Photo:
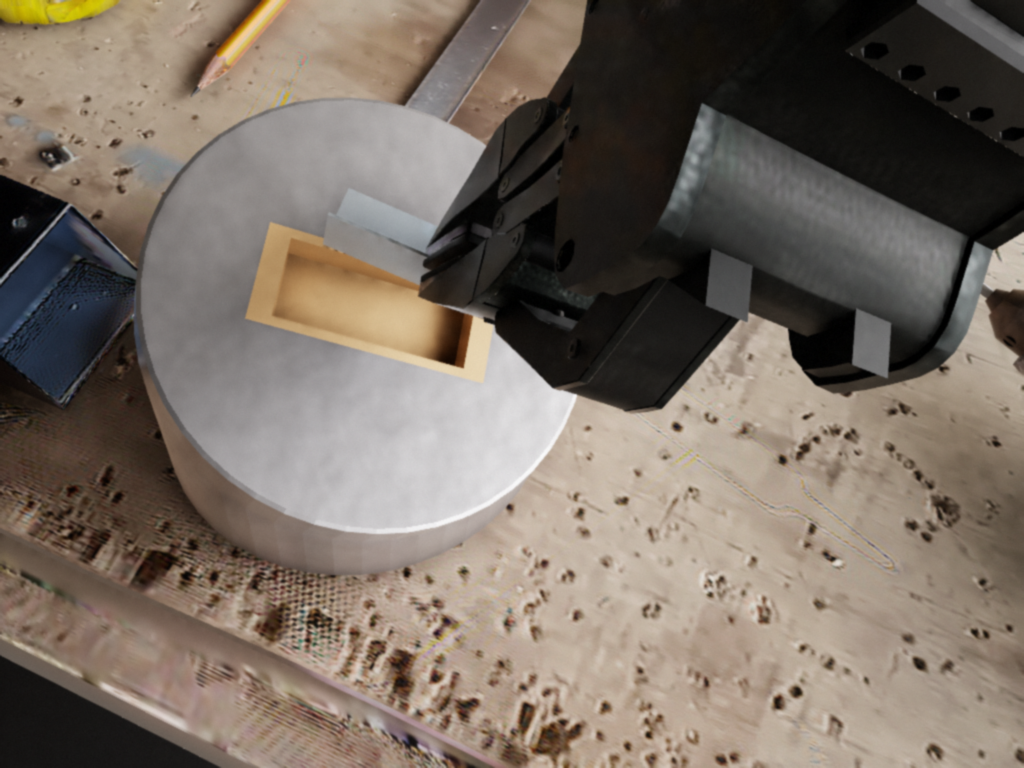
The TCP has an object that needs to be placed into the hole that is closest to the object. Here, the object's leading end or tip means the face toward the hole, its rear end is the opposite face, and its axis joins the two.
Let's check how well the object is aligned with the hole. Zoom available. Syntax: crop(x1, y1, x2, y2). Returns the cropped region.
crop(130, 50, 630, 550)
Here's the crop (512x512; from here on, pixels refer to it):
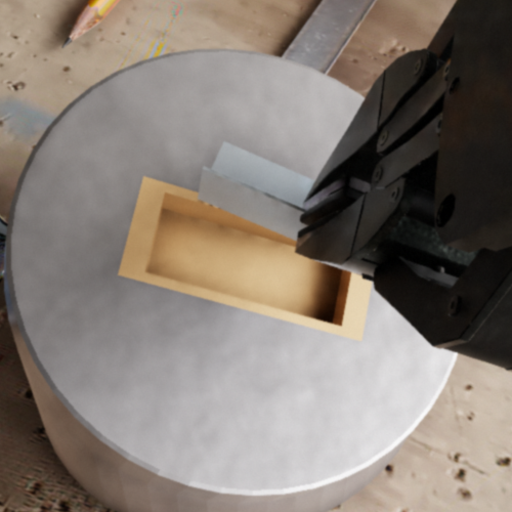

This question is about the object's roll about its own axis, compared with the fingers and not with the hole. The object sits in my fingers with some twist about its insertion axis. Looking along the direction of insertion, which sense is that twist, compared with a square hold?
Clockwise

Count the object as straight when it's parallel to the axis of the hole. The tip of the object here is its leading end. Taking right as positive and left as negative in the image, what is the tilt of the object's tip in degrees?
7°

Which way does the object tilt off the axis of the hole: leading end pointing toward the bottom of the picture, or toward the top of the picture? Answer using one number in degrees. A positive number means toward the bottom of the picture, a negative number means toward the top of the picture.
2

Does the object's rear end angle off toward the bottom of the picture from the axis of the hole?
no

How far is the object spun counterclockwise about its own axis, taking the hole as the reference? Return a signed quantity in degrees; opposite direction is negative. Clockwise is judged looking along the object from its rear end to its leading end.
-10

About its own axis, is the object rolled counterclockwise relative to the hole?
no

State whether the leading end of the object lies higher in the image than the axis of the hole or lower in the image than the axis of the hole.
higher

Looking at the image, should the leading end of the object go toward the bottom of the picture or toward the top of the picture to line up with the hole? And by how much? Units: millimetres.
down, 10 mm
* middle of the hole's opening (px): [254, 260]
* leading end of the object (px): [298, 208]
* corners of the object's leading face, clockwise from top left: [223, 142], [395, 216], [373, 273], [197, 198]
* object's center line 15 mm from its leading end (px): [308, 182]
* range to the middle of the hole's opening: 28.0 cm
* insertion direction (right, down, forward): [-0.35, 0.25, 0.90]

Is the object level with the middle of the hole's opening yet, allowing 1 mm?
no
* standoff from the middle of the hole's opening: 15 mm
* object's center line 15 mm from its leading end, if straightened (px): [315, 185]
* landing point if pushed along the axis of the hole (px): [282, 229]
